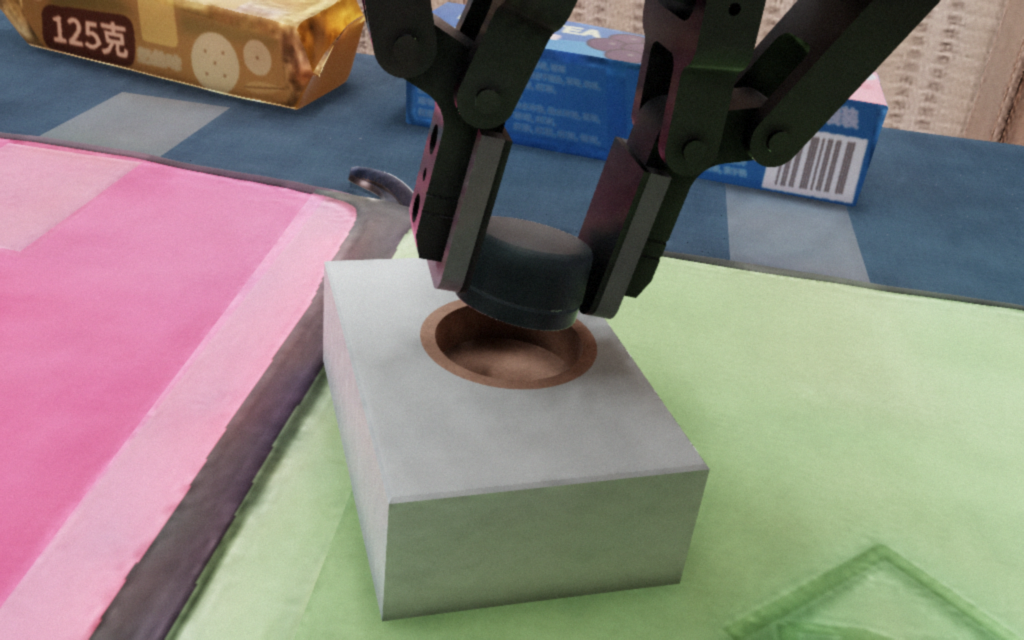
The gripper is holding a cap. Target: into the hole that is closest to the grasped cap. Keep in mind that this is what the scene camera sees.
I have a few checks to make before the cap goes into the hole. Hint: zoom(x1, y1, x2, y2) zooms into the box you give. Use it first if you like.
zoom(370, 170, 640, 440)
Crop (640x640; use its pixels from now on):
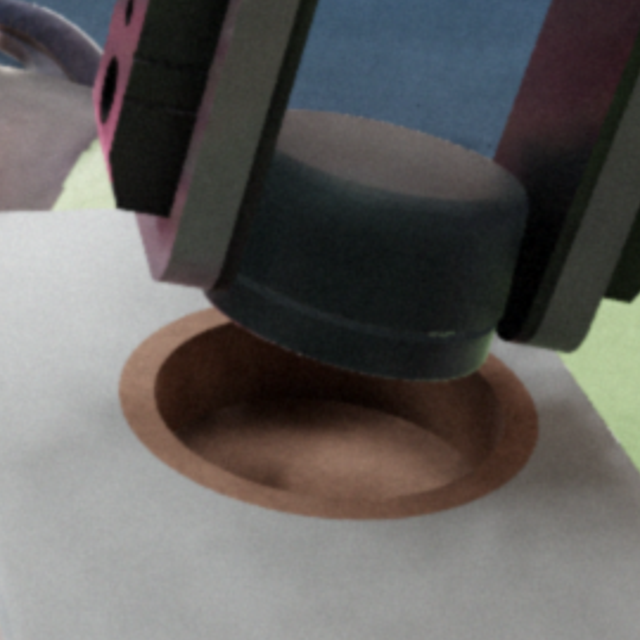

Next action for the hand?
Swing the cap's top 7.2 degrees left and 11.1 degrees toward the camera, pivoting on its lower end. Then slide it straight in.
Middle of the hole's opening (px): (329, 400)
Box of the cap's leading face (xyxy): [197, 268, 485, 384]
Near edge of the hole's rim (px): (317, 497)
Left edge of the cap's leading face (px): (197, 288)
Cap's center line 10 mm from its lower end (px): (366, 229)
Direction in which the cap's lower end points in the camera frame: [-0.24, 0.92, 0.32]
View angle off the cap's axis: 71.9 degrees
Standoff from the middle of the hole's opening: 9 mm
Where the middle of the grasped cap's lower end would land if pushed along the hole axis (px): (333, 398)
